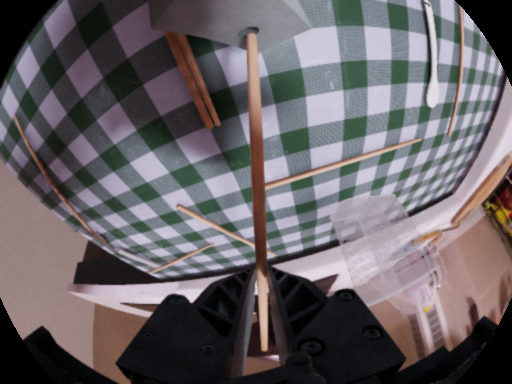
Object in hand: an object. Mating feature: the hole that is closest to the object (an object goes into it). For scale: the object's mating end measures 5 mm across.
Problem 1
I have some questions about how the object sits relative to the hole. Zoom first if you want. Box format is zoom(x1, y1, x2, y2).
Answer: zoom(210, 0, 310, 100)
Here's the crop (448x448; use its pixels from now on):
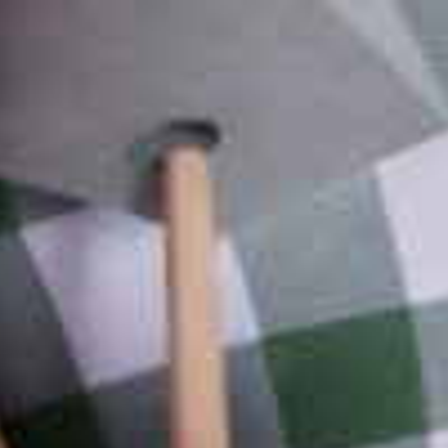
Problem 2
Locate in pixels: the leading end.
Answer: [185, 153]
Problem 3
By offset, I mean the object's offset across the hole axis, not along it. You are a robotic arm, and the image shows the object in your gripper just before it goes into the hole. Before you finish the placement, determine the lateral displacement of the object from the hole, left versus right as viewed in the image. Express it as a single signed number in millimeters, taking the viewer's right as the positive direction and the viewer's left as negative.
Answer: +0.9 mm
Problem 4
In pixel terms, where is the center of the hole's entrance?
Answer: [172, 146]
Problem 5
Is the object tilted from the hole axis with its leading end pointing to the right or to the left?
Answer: Right
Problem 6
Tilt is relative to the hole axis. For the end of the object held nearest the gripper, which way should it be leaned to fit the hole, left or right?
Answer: right
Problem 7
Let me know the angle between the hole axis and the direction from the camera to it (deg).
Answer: 57.6 degrees
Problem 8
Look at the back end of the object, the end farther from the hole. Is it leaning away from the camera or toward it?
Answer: Away
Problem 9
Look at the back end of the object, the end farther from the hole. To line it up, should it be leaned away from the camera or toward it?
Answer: Toward it
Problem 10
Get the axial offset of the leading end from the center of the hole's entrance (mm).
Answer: 2.5 mm
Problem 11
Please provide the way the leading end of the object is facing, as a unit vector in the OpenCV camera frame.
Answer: [-0.04, -0.93, -0.35]
